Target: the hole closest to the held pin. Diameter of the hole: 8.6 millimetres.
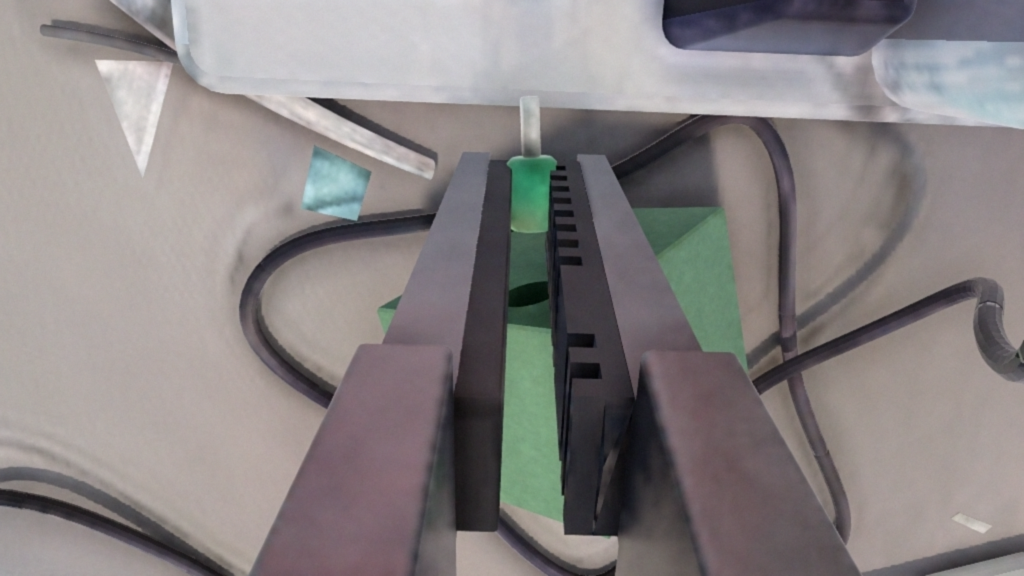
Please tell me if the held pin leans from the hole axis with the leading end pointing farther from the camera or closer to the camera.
Closer
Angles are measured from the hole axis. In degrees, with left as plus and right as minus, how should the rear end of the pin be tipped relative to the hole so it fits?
+11°
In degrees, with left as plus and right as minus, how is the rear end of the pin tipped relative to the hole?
-11°
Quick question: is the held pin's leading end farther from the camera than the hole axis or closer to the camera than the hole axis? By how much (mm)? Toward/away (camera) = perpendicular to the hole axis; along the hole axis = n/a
Closer, 3.3 mm
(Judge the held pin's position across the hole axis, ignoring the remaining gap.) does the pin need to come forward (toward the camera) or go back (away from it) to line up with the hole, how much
back, 3.3 mm
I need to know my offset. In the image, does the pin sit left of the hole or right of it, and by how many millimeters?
Right of it, 2.6 mm
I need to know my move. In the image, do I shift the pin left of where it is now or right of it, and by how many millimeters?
Left of it, 2.6 mm
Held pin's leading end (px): (533, 227)
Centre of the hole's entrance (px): (529, 293)
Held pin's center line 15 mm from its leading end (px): (529, 109)
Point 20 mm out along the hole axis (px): (495, 154)
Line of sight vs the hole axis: 69°
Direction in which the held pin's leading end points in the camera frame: [0.04, 0.96, 0.29]
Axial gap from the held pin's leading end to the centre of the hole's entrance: 10.0 mm
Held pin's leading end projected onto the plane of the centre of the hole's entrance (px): (550, 297)
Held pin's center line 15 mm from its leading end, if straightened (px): (506, 113)
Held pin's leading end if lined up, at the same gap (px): (513, 226)
